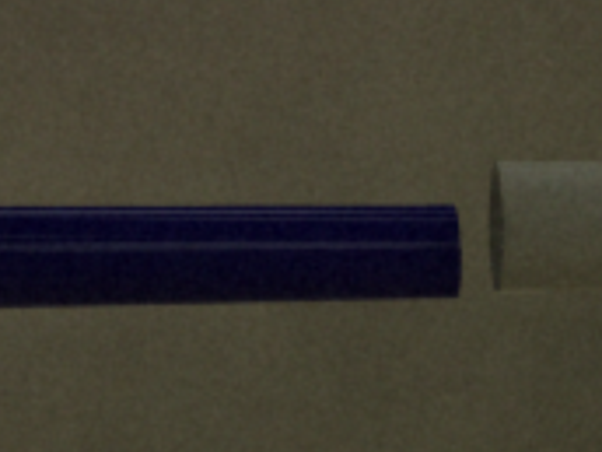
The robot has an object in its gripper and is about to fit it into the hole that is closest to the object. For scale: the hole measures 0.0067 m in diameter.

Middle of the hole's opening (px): [496, 227]
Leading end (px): [455, 251]
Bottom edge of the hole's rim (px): [497, 281]
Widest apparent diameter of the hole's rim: 108 px
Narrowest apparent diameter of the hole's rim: 13 px
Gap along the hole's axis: 2.2 mm
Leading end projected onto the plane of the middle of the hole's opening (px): [490, 251]
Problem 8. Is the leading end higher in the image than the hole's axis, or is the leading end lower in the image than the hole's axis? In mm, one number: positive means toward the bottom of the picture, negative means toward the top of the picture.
1.6
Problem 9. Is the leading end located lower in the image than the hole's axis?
Yes
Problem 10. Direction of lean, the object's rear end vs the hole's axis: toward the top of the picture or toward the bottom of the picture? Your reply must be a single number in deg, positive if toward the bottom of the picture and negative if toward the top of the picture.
1
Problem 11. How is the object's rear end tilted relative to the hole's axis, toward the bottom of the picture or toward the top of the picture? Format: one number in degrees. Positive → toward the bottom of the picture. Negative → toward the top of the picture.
1
